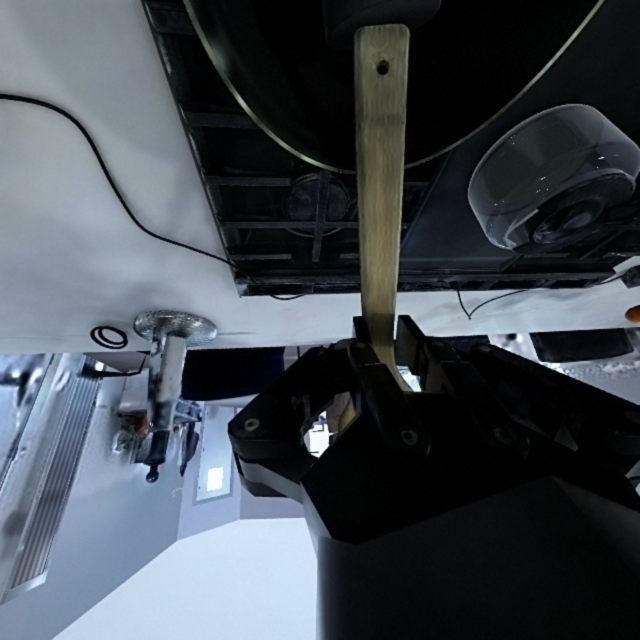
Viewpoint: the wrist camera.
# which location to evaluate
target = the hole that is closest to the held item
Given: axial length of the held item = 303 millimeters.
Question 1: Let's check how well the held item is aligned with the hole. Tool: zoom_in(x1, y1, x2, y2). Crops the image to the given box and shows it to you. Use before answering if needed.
zoom_in(240, 0, 530, 290)
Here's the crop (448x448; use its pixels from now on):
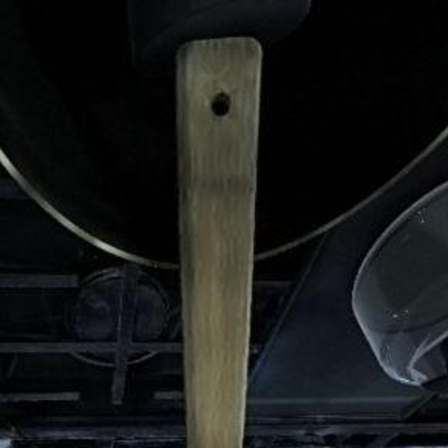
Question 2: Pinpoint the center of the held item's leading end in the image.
(217, 44)
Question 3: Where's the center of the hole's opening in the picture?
(216, 42)
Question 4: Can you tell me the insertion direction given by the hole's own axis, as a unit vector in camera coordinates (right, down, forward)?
[-0.17, -0.83, -0.53]
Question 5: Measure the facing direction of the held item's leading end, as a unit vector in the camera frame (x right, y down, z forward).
[-0.06, -0.98, -0.21]
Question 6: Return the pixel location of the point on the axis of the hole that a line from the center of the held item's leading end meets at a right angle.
(217, 56)
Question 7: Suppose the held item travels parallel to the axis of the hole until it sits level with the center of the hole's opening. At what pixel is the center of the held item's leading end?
(217, 29)
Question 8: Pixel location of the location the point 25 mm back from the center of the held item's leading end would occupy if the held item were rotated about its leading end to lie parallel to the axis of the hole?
(220, 142)
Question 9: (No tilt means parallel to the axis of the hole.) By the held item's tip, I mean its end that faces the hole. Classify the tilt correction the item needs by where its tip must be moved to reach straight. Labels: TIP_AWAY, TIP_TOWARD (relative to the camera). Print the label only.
TIP_TOWARD
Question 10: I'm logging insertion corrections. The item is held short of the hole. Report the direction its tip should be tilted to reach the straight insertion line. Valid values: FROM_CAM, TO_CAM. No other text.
TO_CAM
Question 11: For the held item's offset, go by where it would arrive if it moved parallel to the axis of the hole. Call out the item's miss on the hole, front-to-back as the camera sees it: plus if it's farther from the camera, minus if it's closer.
-12.1 mm
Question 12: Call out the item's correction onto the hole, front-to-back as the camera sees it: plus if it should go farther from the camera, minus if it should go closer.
+12.1 mm
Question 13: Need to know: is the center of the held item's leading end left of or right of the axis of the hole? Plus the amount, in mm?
0.3 mm right
